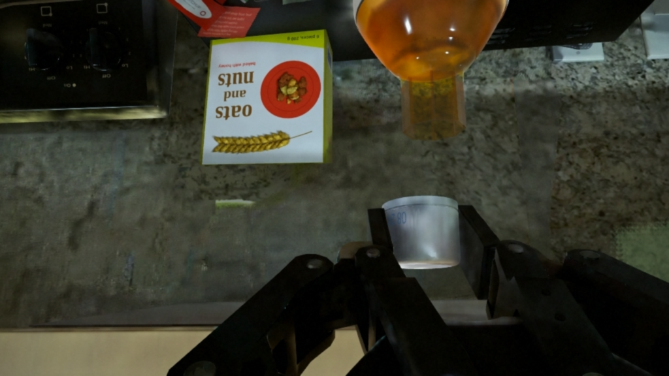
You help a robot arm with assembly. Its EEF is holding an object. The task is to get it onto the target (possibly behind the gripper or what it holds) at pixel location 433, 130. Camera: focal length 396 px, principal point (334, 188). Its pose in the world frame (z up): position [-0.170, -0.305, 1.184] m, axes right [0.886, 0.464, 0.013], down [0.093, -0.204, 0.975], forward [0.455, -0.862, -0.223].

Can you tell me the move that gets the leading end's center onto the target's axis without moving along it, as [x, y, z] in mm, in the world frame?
[2.2, 9.6, 0.0]
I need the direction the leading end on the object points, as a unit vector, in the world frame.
[0.06, -0.06, -1.00]
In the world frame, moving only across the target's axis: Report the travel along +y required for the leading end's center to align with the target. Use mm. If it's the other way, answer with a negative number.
9.6
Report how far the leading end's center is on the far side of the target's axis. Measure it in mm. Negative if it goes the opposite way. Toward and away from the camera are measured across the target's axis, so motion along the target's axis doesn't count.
5.7
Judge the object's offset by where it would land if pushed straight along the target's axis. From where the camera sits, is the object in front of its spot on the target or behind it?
behind
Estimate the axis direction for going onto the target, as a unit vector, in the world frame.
[0.00, 0.00, -1.00]
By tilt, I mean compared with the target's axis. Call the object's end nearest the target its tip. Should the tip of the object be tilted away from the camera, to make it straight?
No
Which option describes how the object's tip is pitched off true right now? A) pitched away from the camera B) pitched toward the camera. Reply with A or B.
A
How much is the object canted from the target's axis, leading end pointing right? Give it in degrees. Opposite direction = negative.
0
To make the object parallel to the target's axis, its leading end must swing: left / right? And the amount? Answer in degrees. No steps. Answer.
0°
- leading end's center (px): (419, 205)
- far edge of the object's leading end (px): (420, 214)
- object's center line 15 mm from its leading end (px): (421, 241)
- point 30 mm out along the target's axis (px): (439, 202)
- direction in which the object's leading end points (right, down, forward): [0.01, -0.95, 0.30]
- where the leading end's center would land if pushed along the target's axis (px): (414, 137)
